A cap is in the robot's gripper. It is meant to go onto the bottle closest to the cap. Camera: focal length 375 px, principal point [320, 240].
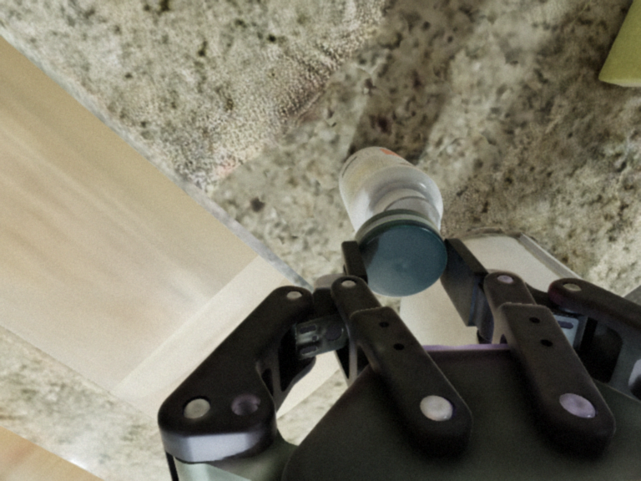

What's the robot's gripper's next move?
Swing the cap's tail end 4.0 deg to the right and 12.0 deg toward the top of the picture, pivoting on its leading end. Move the cap 9.5 mm to the right and 4.2 mm toward the top of the picture. Then push it straight on.
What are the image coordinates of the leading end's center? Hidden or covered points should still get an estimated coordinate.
[396, 246]
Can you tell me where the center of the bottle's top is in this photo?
[408, 227]
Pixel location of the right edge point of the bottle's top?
[440, 226]
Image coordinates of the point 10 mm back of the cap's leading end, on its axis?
[399, 259]
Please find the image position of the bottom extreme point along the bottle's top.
[406, 256]
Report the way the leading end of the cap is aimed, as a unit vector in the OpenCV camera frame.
[0.02, -0.55, 0.83]
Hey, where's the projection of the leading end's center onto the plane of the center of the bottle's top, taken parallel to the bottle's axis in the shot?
[389, 235]
